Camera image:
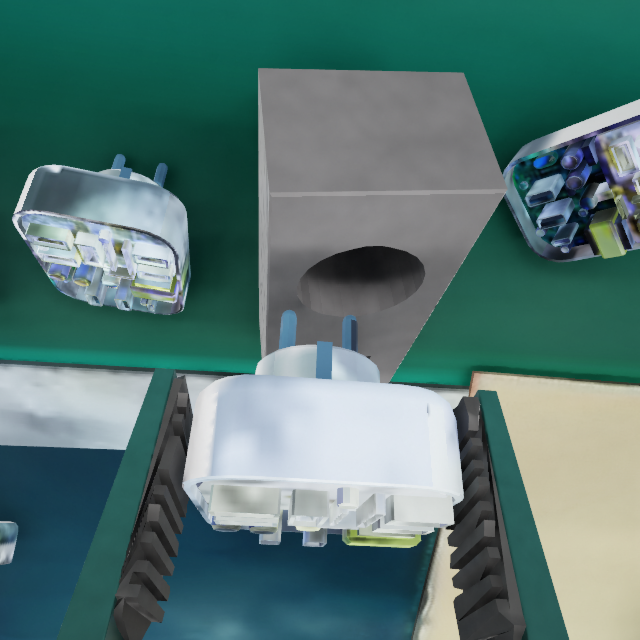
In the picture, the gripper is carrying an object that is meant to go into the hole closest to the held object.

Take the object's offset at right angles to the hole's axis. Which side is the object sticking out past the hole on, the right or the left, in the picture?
left
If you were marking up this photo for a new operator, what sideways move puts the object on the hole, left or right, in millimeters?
Right, 13.9 mm
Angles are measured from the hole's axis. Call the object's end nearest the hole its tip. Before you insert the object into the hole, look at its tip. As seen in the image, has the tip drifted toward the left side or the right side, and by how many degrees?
The right side, 8 degrees
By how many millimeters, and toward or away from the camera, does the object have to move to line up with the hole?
3.3 mm toward the camera.
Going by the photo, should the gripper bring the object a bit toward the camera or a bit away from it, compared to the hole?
A bit toward the camera, 3.3 mm.
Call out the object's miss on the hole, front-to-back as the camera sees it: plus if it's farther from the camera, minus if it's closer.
+3.3 mm
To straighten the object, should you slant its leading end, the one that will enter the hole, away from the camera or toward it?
toward
